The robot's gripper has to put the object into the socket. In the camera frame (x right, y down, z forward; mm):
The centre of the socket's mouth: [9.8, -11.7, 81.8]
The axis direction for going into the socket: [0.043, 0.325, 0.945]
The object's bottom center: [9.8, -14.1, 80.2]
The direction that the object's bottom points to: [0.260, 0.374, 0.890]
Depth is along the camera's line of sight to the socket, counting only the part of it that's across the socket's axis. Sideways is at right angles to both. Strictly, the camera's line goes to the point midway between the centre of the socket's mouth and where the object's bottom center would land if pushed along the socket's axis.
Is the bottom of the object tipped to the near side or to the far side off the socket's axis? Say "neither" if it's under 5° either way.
neither
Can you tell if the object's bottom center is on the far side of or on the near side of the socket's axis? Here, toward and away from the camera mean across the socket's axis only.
far side
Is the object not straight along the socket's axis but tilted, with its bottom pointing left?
no
